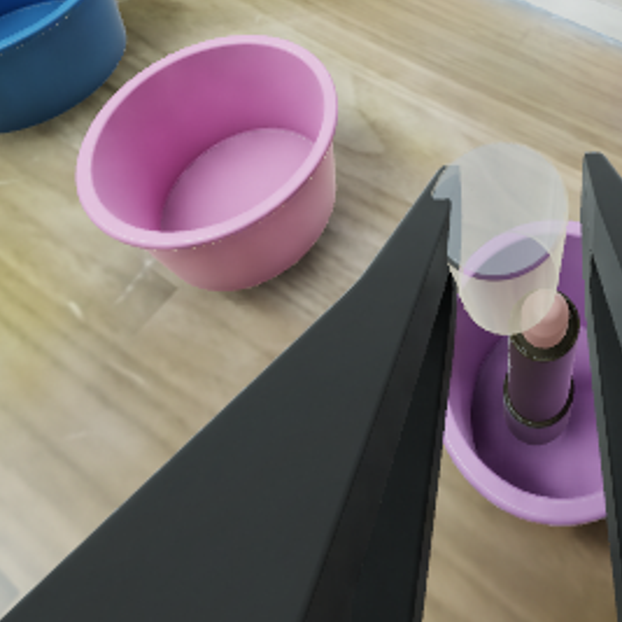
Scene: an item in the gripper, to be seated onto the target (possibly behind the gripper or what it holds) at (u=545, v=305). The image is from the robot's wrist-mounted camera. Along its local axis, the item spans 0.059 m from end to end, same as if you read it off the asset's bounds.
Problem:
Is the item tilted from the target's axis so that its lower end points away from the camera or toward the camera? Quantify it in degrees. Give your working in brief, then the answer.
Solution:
If it were straight, the item would be seen about 22° from end-on
It's seen about 9° from end-on
Its upper end leans 22 - 9 = 13° toward the camera, so its lower end points away from the camera
Answer: away, 13°
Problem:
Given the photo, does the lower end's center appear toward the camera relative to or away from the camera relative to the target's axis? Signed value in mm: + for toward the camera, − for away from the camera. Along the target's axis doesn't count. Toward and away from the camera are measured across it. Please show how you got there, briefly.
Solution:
Lower end at (509, 281), target at (545, 305)
Gap along the axis ≈ 6.6 mm
Pushed straight on, it lands at (508, 294)
Its miss has a component of 7.5 px away from the camera
Scale that way ≈ 4.97 px/mm
Offset = 7.5 / 4.97 = 1.5 mm
Answer: -1.5
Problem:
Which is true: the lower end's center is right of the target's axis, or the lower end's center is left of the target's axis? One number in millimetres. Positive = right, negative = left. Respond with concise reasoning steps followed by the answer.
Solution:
Lower end at (509, 281), target at (545, 305)
Gap along the axis ≈ 6.6 mm
Pushed straight on, it lands at (508, 294)
Its miss has a component of 37.5 px left
Scale that way ≈ 4.62 px/mm
Offset = 37.5 / 4.62 = 8.1 mm
Answer: -8.1
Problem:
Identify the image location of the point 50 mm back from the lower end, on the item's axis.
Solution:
(505, 220)
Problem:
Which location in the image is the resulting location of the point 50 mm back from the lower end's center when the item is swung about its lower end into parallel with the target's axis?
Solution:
(513, 150)
